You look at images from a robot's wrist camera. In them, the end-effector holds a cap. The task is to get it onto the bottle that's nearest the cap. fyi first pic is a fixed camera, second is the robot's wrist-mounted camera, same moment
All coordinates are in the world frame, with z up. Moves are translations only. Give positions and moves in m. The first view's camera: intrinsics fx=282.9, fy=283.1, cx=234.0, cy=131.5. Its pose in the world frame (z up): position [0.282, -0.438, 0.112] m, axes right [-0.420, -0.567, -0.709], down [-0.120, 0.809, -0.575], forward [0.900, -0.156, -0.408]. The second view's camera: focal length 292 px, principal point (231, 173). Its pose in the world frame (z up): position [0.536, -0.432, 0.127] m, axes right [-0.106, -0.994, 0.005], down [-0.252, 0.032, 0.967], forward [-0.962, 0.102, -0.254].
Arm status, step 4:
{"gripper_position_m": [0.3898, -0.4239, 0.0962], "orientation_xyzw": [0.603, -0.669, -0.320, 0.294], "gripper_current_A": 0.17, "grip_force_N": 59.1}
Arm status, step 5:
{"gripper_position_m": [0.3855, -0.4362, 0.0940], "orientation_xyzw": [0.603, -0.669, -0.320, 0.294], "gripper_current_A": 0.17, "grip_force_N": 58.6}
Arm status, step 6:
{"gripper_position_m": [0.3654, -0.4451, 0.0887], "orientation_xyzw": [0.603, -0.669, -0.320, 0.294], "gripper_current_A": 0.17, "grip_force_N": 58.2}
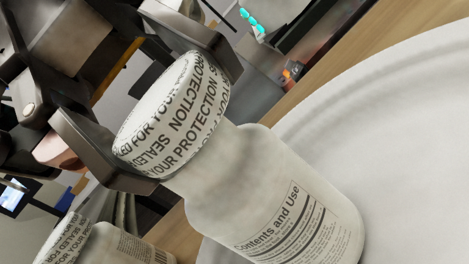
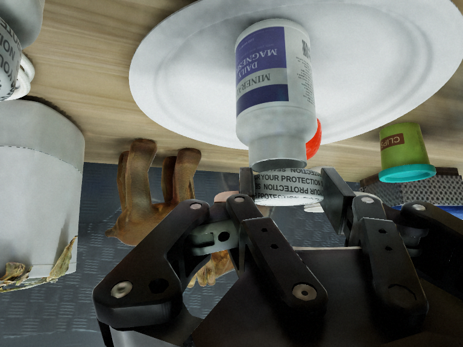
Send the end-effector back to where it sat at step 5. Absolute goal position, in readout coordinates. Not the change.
[0.3855, -0.4362, 0.0940]
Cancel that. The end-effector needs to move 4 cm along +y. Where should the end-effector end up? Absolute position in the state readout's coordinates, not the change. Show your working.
Now at [0.3654, -0.4451, 0.0887]
Move by [0.0000, 0.0400, 0.0000]
x: 0.3654 + 0.0000 = 0.3654
y: -0.4451 + 0.0400 = -0.4051
z: 0.0887 + 0.0000 = 0.0887
=> [0.3654, -0.4051, 0.0887]
